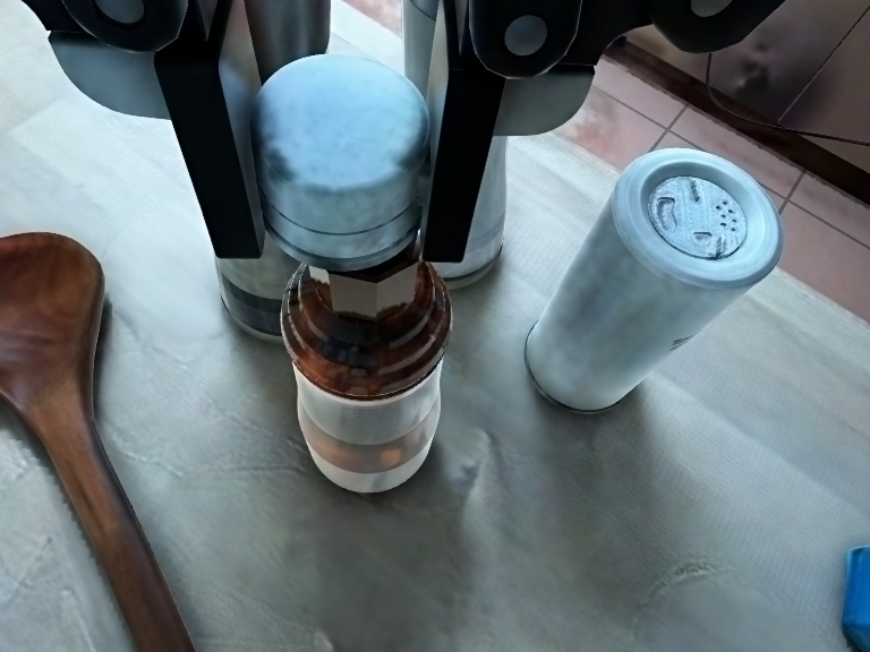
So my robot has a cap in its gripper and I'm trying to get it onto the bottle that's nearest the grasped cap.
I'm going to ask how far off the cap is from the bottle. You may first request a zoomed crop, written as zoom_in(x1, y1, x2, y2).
zoom_in(190, 90, 510, 410)
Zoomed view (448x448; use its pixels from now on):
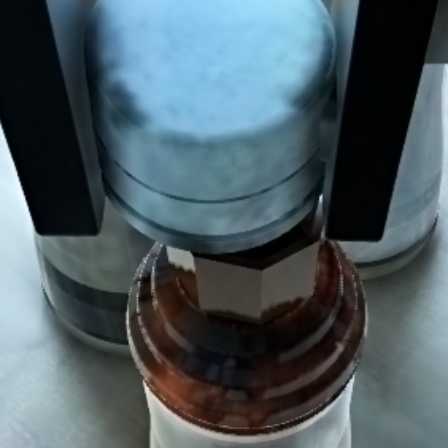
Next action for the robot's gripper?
Swing the cap's tail end 2° away from the camera, pivoting on its bottom. Move the cap 4 mm right and 1 mm away from the camera. Then slide it straight on.
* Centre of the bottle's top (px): (247, 195)
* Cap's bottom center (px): (215, 153)
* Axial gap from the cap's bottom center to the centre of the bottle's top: 11 mm
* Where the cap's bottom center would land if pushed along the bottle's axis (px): (219, 202)
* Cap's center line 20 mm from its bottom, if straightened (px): (207, 35)
